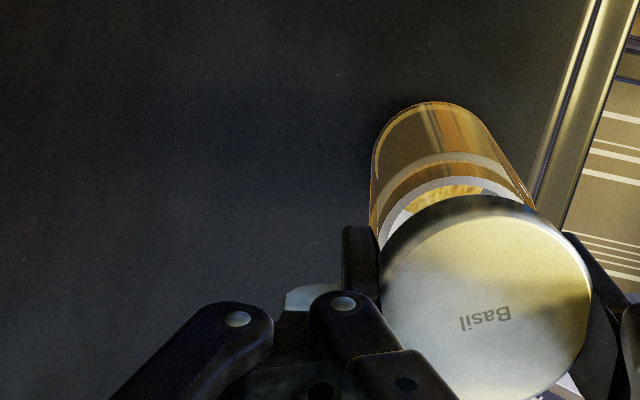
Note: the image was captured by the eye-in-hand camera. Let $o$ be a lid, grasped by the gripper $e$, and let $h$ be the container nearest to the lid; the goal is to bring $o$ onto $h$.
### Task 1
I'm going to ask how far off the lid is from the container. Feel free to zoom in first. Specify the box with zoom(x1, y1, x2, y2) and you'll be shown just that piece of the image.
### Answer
zoom(310, 70, 640, 400)
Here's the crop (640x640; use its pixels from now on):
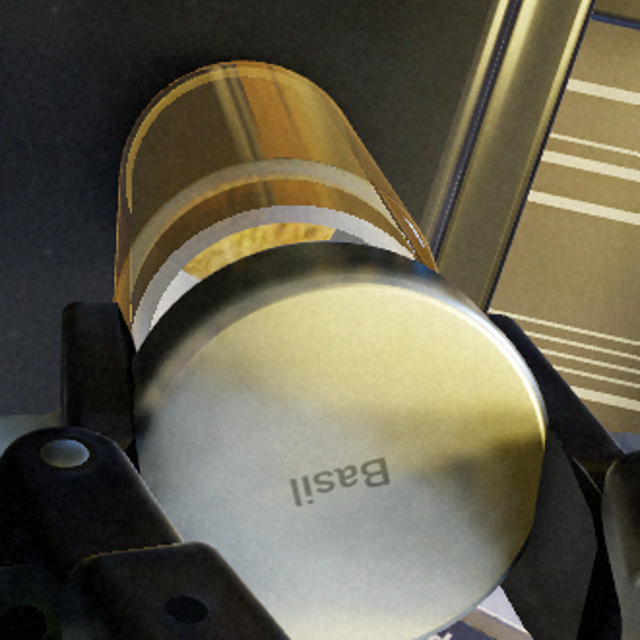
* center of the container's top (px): [277, 321]
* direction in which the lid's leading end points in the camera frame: [0.00, -0.29, 0.96]
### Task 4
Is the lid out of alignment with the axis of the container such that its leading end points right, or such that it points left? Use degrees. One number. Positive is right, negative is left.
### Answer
-5
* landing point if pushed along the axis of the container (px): [285, 332]
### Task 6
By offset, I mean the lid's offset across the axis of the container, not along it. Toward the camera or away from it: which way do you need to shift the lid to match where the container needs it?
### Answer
Toward
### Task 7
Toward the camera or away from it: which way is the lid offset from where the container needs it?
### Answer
Away
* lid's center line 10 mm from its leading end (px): [332, 467]
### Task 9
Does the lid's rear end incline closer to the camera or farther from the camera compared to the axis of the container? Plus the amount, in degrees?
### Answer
0 degrees
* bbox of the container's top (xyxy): [120, 169, 439, 462]
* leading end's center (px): [312, 427]
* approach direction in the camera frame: [0.08, -0.32, 0.94]
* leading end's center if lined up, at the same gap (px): [303, 415]
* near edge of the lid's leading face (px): [262, 247]
